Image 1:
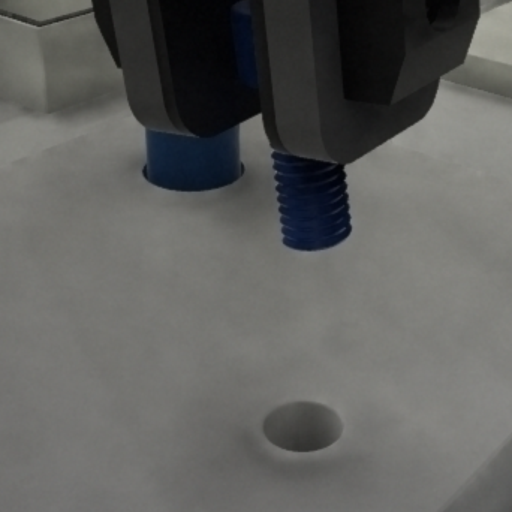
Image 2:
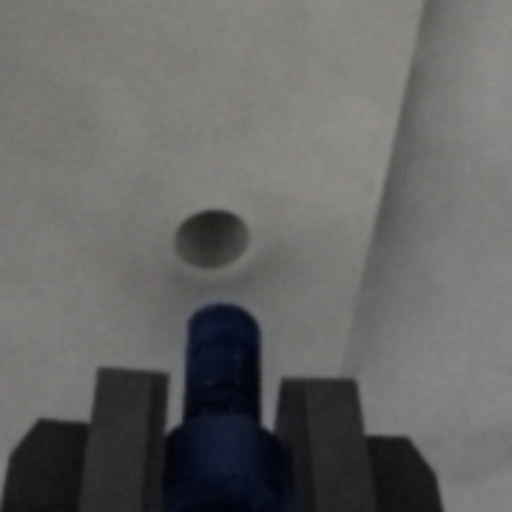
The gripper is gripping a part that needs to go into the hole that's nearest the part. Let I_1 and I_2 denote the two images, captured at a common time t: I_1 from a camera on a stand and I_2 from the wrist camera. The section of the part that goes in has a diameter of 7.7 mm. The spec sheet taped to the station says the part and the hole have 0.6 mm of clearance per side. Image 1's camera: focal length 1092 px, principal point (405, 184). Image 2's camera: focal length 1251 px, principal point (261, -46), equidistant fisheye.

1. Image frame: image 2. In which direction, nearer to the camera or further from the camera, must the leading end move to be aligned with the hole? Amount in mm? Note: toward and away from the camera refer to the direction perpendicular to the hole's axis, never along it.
5.0 mm further
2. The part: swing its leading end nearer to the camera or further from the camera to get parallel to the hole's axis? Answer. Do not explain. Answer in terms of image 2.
Nearer
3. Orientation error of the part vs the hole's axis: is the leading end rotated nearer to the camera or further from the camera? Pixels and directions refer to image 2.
Further
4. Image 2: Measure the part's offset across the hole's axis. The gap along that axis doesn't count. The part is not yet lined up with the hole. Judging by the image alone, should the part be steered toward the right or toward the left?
Toward the right
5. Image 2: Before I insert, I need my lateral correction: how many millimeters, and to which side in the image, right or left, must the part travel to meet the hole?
0.7 mm, right
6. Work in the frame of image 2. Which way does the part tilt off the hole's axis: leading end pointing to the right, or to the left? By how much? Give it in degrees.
8° right
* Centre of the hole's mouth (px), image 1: (303, 424)
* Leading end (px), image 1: (317, 237)
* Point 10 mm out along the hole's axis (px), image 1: (304, 352)
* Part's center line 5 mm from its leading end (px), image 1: (312, 195)
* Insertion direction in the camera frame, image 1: [-0.05, 0.90, 0.43]
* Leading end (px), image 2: (224, 328)
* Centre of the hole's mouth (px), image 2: (212, 240)
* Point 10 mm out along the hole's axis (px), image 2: (222, 292)
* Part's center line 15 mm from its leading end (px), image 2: (221, 428)
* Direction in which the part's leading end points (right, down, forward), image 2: [-0.01, -0.41, 0.91]
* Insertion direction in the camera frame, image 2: [-0.15, -0.41, 0.90]
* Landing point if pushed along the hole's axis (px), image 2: (200, 209)
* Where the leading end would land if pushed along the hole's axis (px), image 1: (315, 398)
